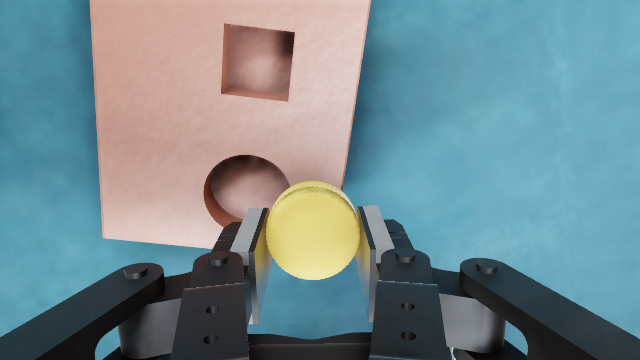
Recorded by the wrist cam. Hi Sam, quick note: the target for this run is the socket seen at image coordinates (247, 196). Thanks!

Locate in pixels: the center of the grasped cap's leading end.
(313, 223)
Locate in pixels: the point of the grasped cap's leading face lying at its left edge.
(270, 216)
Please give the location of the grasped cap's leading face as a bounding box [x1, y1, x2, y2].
[270, 180, 356, 266]
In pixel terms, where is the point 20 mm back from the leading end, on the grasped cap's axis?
(313, 234)
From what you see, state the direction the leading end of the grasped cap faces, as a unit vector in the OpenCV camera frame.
[-0.01, -0.07, 1.00]
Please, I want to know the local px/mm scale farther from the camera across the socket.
2.5
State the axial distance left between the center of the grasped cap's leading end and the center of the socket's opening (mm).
7.1 mm
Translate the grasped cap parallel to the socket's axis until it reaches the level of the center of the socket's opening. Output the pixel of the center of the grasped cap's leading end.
(313, 214)
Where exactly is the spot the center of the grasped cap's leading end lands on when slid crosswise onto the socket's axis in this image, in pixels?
(244, 204)
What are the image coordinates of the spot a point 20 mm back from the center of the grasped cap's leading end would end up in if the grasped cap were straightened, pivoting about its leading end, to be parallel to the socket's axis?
(313, 252)
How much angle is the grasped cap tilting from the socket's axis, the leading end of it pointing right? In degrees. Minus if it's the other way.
3
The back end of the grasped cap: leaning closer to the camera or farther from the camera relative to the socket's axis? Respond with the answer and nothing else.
Closer
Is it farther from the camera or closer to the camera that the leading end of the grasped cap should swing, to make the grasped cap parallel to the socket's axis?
Closer
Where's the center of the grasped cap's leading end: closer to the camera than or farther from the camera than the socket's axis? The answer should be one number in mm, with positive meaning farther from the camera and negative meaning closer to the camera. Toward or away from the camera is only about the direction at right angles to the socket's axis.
3.5
